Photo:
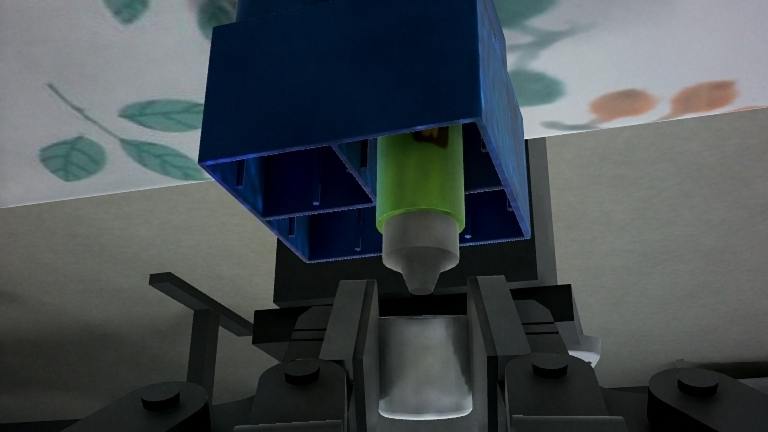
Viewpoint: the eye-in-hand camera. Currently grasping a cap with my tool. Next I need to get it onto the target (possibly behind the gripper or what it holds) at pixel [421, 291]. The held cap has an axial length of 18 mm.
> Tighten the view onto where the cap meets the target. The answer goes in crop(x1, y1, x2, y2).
crop(300, 222, 510, 432)
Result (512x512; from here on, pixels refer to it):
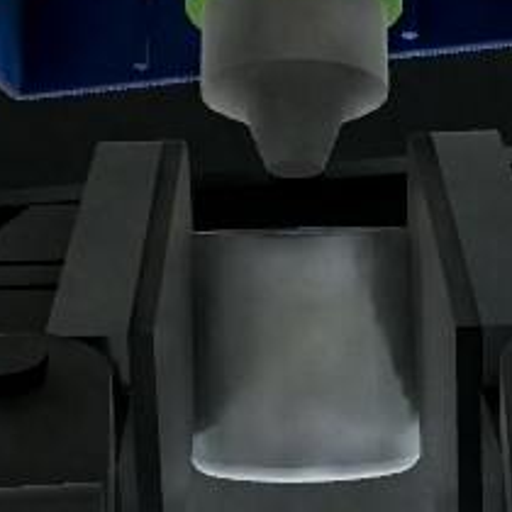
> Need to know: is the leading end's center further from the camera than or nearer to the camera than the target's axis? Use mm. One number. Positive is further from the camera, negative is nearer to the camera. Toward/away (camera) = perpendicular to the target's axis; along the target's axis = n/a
0.1
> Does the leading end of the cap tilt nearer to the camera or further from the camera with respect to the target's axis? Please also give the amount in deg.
18° nearer
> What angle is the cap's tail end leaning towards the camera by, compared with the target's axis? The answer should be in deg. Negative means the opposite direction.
-18
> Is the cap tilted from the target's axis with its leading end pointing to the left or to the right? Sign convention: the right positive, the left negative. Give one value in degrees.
-1
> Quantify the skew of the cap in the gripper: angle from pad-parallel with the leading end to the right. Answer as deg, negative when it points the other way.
0
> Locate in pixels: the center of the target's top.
(295, 169)
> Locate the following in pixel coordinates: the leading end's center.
(298, 230)
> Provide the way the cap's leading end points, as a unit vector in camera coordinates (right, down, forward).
[-0.03, -0.99, 0.10]
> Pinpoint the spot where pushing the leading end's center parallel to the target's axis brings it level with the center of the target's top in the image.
(297, 169)
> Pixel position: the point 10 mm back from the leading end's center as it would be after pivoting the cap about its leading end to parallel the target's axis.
(299, 355)
